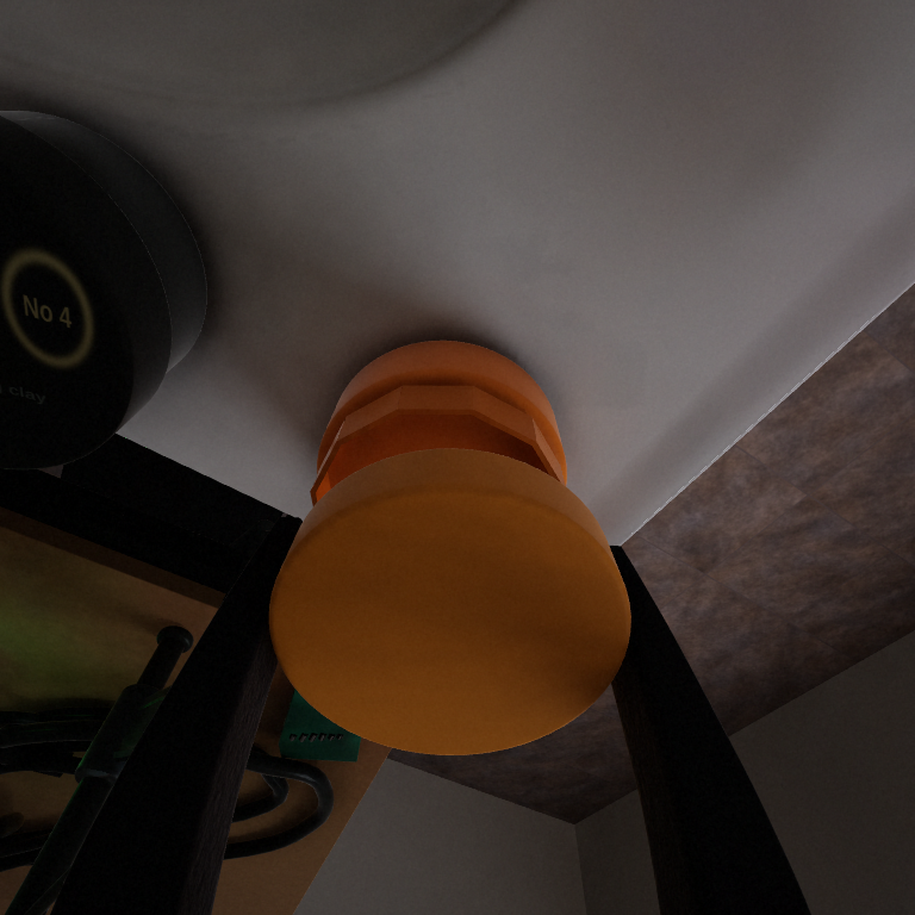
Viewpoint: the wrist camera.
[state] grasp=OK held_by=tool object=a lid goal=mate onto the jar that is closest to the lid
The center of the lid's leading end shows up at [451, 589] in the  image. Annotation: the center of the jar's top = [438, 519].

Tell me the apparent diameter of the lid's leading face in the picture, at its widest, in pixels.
323 px

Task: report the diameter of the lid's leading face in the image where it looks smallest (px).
251 px

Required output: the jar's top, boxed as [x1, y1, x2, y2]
[311, 409, 567, 605]

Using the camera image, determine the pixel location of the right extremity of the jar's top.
[566, 528]

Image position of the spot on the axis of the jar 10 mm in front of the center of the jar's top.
[436, 545]

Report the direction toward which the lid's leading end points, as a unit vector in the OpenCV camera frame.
[0.01, -0.46, 0.89]

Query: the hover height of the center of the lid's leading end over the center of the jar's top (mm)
21.4 mm

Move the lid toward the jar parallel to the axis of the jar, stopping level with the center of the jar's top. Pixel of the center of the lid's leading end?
[454, 528]

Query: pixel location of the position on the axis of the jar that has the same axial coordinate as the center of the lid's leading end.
[433, 580]

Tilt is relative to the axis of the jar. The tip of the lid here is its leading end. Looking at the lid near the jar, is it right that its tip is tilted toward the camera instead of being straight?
No

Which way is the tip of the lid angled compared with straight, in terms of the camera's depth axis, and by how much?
Away from the camera, 6°

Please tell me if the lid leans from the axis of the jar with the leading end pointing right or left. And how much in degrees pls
left, 1°

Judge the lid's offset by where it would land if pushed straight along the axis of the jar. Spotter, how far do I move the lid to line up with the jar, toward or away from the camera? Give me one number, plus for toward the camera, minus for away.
+2.6 mm
